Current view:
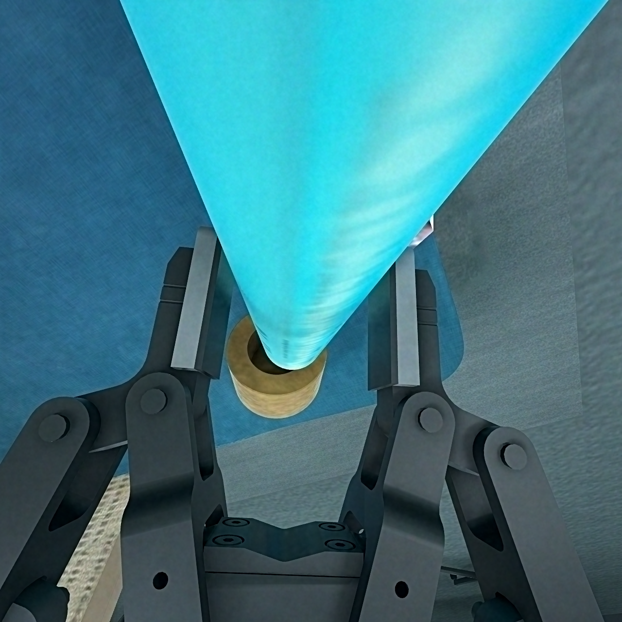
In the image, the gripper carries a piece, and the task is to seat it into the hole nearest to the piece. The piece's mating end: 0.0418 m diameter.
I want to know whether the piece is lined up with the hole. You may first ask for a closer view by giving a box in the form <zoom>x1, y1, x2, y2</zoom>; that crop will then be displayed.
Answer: <zoom>120, 110, 470, 460</zoom>
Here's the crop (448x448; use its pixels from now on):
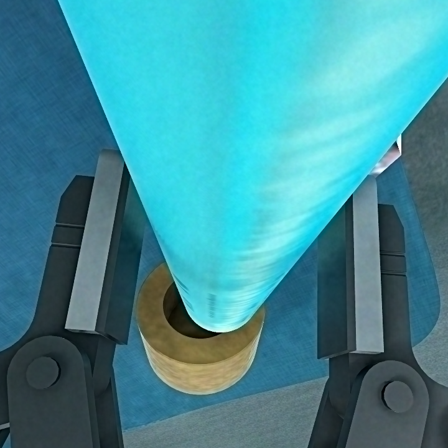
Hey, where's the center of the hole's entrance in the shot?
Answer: (201, 303)
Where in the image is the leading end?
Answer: (221, 295)
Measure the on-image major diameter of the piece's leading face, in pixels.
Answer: 74 px
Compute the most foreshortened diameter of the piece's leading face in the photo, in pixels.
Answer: 72 px
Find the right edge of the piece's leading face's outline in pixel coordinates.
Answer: (257, 296)
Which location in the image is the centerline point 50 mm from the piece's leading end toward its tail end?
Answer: (223, 277)
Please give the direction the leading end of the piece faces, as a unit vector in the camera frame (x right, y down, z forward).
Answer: [-0.08, 0.25, 0.97]
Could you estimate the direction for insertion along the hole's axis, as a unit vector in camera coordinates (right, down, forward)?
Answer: [-0.08, 0.56, 0.82]
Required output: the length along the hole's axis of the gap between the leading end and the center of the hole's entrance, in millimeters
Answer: 11.3 mm
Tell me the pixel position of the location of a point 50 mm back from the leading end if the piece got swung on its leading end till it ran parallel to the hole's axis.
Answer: (224, 243)
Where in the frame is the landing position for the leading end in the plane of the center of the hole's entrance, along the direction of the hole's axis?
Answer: (220, 304)
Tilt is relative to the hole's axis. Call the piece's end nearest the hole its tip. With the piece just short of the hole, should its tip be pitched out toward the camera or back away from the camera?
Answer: Out toward the camera
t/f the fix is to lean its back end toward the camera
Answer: false
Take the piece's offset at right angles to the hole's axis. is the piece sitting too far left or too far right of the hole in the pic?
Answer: too far right
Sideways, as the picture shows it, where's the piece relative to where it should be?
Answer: Too far right
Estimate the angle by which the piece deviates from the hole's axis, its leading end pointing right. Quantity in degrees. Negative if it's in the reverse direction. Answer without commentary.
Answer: 0
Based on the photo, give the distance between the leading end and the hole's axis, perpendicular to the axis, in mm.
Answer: 11.1 mm
